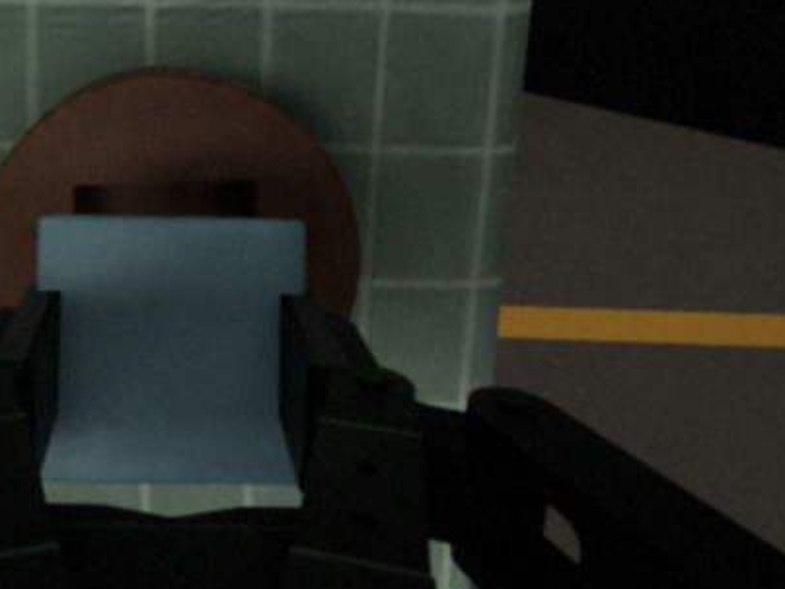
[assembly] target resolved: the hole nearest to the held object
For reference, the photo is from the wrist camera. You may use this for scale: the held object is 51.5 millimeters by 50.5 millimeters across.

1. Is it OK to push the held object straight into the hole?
No. Tilt the held object's tail end 15° away from the camera, pivoting on its leading end. Roll it 3° counterclockwise, as seen from its tail end. Shift the held object 1.9 mm away from the camera. Then slide it straight in.
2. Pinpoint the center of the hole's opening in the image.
(167, 268)
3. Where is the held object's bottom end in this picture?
(167, 315)
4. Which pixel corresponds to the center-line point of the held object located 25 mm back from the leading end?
(168, 330)
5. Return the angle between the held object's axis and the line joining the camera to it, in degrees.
7
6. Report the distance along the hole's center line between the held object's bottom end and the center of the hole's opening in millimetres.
42.6 mm
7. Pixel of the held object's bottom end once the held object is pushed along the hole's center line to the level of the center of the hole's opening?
(165, 263)
